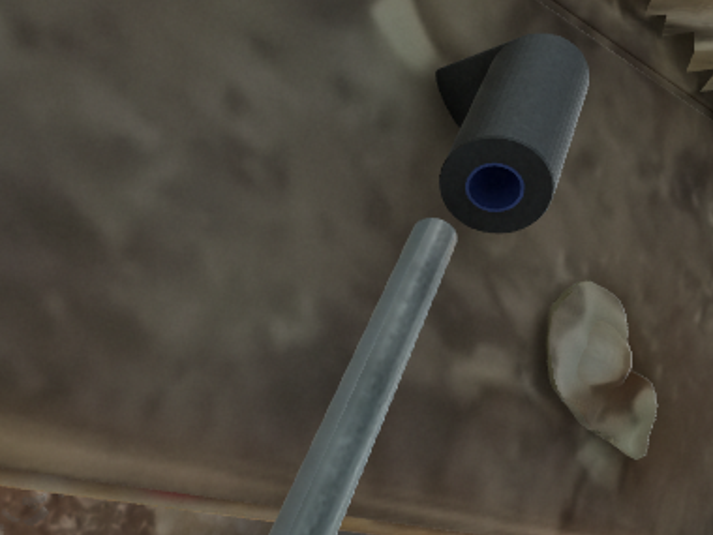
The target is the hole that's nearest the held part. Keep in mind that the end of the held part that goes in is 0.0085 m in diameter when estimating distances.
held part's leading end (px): [435, 233]
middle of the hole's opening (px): [494, 188]
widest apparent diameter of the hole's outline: 52 px
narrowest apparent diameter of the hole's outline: 43 px
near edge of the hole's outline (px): [503, 167]
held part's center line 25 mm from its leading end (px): [396, 322]
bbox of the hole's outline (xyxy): [468, 166, 520, 209]
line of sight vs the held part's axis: 39°
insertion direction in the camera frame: [0.42, -0.71, 0.56]
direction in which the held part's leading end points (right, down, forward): [0.41, -0.72, 0.56]
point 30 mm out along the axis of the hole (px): [454, 288]
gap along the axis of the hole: 12.5 mm
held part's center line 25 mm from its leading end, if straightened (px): [396, 321]
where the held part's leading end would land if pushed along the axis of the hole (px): [452, 195]

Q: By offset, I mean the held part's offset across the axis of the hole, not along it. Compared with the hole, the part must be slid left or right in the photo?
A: Right

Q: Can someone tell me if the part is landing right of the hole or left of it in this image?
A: It's landing left of it.

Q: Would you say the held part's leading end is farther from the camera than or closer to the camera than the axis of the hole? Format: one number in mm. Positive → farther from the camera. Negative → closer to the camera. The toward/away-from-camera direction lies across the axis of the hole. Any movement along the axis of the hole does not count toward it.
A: 4.7

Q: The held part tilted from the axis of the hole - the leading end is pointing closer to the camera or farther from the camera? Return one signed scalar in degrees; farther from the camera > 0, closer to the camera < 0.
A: -1

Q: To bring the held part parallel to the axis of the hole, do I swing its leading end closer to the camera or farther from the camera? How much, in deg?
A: 1° farther
